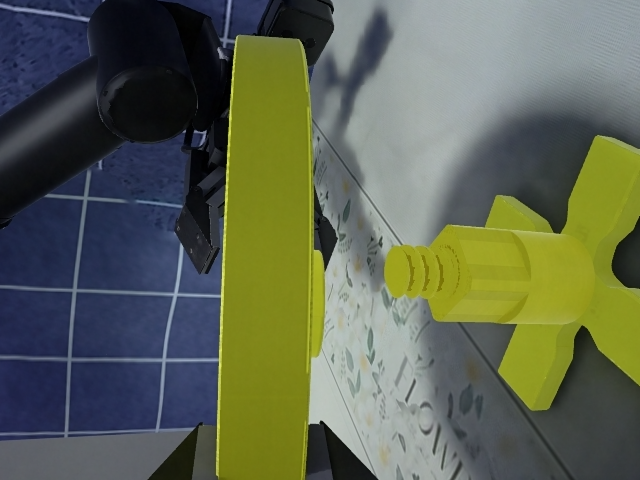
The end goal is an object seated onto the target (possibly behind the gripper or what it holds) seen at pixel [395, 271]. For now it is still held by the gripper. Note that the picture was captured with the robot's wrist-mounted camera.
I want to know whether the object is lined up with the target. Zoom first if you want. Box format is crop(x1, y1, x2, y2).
crop(210, 130, 520, 440)
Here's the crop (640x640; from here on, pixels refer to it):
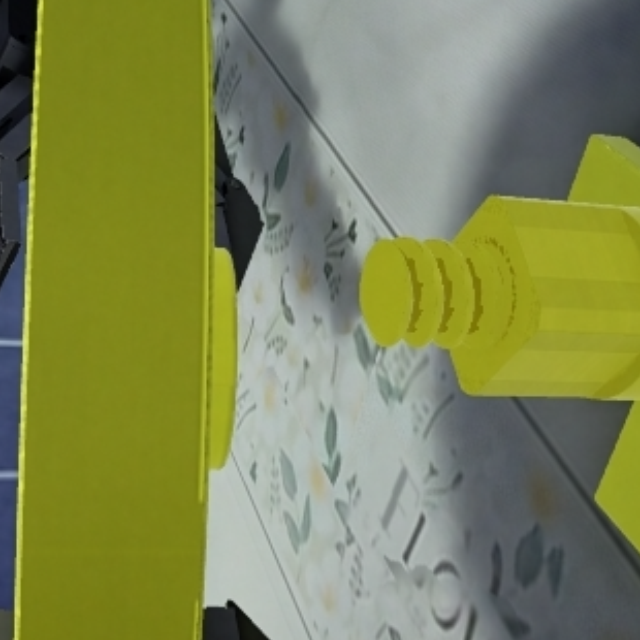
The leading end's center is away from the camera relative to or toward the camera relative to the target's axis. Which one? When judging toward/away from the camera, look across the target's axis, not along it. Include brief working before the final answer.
Leading end at (223, 358), target at (382, 291)
Gap along the axis ≈ 32.2 mm
Pushed straight on, it lands at (375, 361)
Its miss has a component of 5.2 px away from the camera
Scale that way ≈ 2.46 px/mm
Offset = 5.2 / 2.46 = 2.1 mm
So: Away
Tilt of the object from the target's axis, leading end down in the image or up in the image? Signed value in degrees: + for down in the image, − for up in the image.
-1
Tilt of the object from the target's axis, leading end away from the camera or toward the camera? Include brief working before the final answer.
If it were straight, the object would be seen about 68° from end-on
It's seen about 83° from end-on
Its tail end leans 83 - 68 = 15° away from the camera, so its leading end points toward the camera
So: Toward
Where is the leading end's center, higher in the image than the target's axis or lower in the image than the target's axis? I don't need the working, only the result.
Lower
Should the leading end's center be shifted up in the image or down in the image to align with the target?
Up
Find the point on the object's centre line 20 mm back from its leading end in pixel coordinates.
(116, 355)
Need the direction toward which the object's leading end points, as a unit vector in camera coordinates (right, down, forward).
[0.99, 0.03, 0.12]
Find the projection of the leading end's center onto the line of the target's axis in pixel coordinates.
(230, 284)
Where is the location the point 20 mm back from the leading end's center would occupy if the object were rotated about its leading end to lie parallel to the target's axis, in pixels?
(121, 355)
